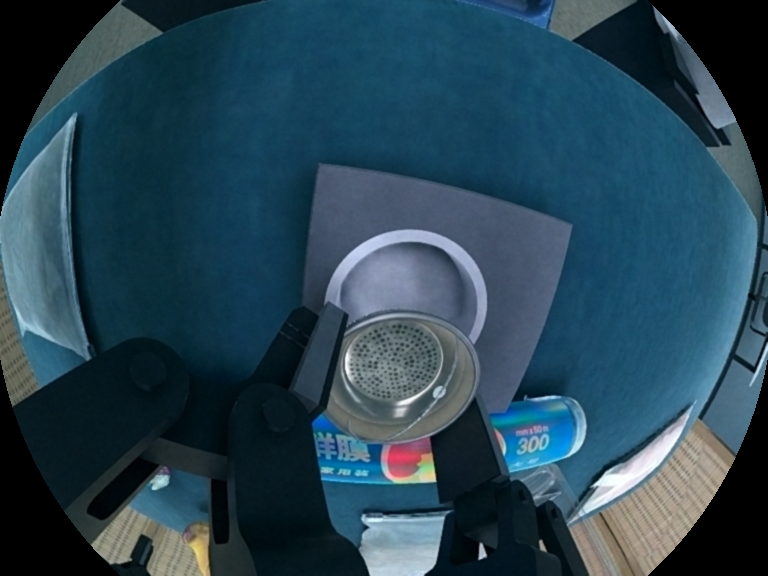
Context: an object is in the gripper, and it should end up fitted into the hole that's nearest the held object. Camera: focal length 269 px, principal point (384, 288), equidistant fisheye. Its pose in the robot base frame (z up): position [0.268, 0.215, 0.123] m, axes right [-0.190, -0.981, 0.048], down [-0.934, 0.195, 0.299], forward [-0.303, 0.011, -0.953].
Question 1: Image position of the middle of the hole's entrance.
(408, 314)

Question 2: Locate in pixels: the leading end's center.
(394, 363)

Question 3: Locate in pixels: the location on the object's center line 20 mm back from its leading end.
(401, 401)

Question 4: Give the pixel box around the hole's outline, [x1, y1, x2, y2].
[335, 241, 477, 374]

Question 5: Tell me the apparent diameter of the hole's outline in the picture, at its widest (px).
143

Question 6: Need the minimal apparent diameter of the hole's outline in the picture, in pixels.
131

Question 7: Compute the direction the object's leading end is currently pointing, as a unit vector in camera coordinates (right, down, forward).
[-0.07, -0.30, 0.95]

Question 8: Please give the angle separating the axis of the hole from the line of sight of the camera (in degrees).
24

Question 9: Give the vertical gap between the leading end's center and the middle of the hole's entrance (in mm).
18.4

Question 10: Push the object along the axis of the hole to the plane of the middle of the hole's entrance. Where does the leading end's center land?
(390, 338)

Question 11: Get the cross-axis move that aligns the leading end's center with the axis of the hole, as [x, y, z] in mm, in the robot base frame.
[8.9, -8.9, 0.0]

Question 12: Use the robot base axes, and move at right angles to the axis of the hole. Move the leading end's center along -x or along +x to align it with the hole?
+x

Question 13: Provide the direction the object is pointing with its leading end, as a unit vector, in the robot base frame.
[0.00, 0.02, -1.00]

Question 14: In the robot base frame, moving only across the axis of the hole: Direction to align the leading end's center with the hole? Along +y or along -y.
-y

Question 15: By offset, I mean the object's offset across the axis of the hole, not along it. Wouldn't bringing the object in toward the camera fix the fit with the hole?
Yes

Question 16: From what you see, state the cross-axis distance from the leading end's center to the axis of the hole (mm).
12.6
